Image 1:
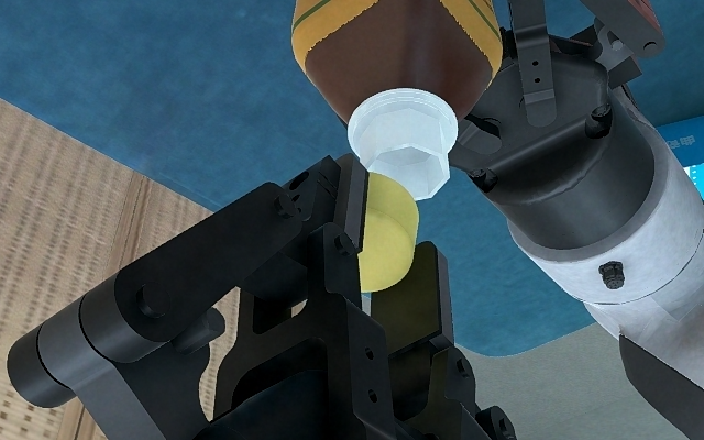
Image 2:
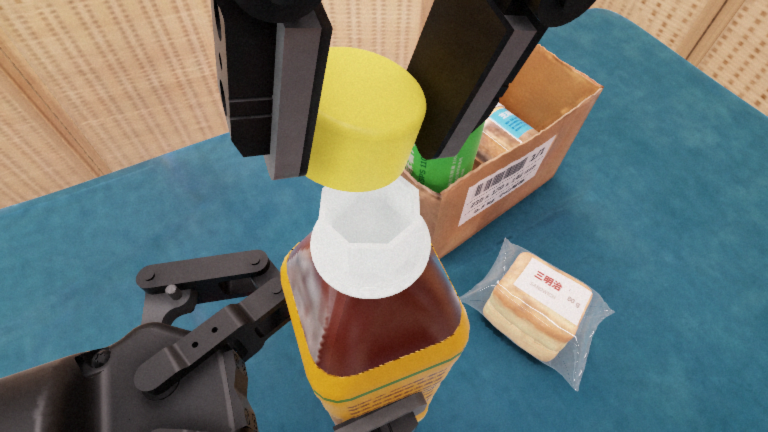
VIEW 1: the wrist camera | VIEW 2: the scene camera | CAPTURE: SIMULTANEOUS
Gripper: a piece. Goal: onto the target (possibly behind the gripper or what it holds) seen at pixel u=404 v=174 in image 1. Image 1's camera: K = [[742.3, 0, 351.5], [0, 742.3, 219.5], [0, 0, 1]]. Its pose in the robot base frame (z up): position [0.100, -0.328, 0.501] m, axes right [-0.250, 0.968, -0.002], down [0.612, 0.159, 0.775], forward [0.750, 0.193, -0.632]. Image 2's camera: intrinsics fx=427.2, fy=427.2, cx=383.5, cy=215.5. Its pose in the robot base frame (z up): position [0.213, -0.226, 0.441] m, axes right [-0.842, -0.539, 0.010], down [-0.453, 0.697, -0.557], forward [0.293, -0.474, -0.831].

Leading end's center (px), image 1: (365, 214)
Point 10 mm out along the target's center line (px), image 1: (406, 201)
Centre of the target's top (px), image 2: (369, 205)
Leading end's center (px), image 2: (346, 144)
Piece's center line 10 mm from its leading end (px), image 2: (354, 112)
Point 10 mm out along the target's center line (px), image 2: (369, 178)
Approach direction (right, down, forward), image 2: [-0.01, 0.56, 0.83]
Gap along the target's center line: 6.4 mm
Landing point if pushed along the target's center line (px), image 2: (347, 161)
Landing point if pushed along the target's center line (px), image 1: (365, 197)
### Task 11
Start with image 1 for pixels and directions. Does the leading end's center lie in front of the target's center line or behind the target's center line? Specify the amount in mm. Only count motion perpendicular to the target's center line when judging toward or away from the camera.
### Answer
Behind, 9.2 mm
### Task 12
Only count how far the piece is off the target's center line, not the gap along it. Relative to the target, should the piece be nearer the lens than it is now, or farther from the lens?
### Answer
Nearer
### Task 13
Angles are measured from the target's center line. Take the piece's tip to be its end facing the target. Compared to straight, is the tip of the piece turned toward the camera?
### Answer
No
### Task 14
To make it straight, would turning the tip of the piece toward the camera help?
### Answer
Yes
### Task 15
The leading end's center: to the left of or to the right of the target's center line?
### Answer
Left
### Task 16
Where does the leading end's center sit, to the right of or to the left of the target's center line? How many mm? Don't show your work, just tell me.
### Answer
Left, 11.7 mm
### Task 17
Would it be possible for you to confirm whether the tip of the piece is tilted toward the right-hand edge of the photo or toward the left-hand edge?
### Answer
It is tilted toward the right-hand edge.
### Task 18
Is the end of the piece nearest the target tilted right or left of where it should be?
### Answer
right
